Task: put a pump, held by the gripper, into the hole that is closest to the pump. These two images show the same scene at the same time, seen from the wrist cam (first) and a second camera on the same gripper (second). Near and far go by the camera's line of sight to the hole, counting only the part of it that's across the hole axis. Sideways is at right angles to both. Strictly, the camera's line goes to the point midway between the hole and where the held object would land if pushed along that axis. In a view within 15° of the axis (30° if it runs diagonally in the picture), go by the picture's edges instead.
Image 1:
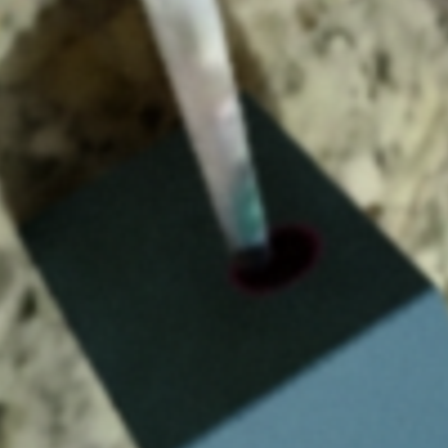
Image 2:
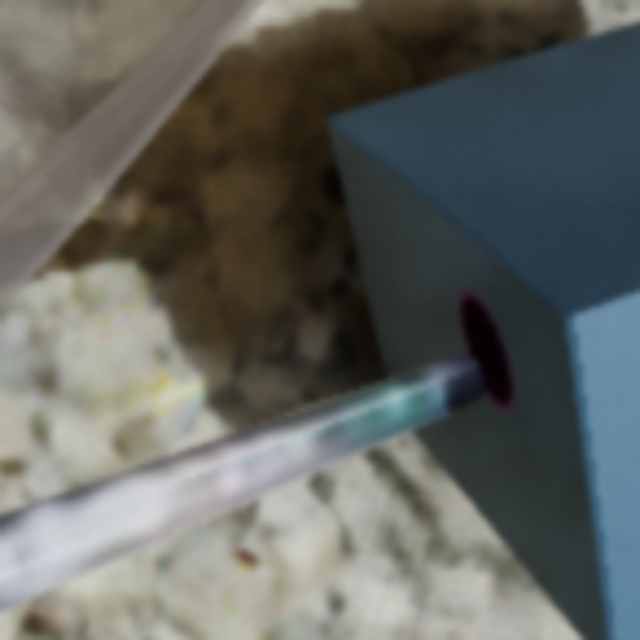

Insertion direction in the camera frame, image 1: [0.33, 0.72, 0.61]
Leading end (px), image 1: (253, 261)
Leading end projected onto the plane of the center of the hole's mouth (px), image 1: (256, 266)
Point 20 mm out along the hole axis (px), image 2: (283, 423)
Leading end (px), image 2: (478, 373)
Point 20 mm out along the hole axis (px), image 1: (209, 133)
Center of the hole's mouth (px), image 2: (486, 350)
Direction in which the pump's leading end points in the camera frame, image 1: [0.12, 0.64, 0.75]
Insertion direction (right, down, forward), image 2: [0.94, -0.34, 0.07]
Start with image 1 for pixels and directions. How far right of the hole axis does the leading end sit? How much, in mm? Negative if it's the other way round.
-2.5
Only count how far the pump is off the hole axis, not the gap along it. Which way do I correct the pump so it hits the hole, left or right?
right
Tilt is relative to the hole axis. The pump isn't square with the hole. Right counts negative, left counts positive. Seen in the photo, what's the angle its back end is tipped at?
-8°
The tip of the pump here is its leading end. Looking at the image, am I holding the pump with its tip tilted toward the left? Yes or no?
Yes
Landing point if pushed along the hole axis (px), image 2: (487, 370)
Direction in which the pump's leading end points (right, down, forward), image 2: [0.88, -0.34, 0.32]
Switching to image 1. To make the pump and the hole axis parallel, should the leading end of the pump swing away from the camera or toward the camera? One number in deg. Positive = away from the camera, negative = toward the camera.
-13
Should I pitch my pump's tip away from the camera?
No.
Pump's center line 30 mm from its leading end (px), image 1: (200, 83)
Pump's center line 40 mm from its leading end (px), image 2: (90, 528)
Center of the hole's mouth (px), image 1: (275, 258)
